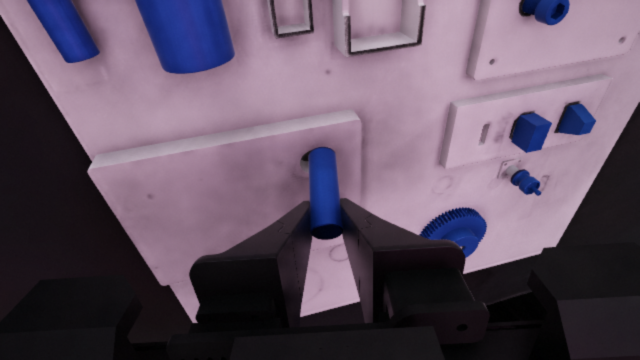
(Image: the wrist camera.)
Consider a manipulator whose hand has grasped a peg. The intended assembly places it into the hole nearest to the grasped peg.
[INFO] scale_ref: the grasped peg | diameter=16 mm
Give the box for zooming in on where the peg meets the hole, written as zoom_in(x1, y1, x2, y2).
zoom_in(240, 80, 400, 240)
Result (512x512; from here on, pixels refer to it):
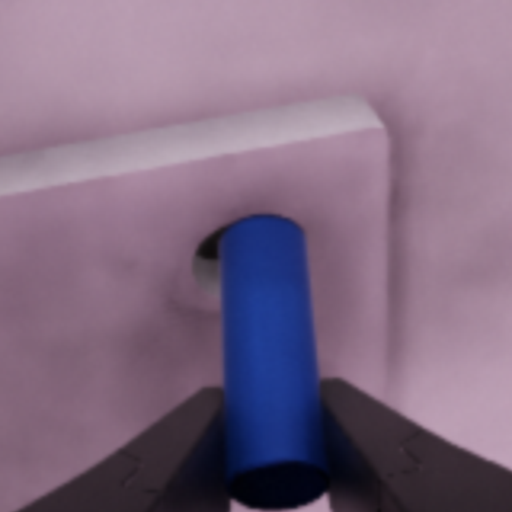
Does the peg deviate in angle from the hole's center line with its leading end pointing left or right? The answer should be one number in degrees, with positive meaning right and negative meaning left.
15
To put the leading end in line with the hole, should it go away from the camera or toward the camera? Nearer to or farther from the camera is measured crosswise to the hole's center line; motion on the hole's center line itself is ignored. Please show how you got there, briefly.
Leading end at (262, 241), hole at (236, 262)
Gap along the axis ≈ 7.1 mm
Pushed straight in, it lands at (253, 221)
Its miss has a component of 31.3 px toward the camera
Scale that way ≈ 4.32 px/mm
Offset = 31.3 / 4.32 = 7.2 mm
Answer: Away
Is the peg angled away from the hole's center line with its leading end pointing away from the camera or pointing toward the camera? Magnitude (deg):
Toward, 11°
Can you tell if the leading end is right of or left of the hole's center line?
Right
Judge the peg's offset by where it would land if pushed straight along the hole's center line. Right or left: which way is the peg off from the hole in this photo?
It's off to the right.
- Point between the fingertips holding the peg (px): (281, 399)
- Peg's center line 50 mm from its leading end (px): (277, 487)
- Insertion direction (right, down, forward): [-0.23, -0.60, 0.77]
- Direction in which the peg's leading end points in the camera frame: [-0.04, -0.80, 0.61]
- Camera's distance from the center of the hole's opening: 20.0 cm
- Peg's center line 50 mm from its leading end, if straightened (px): (344, 428)
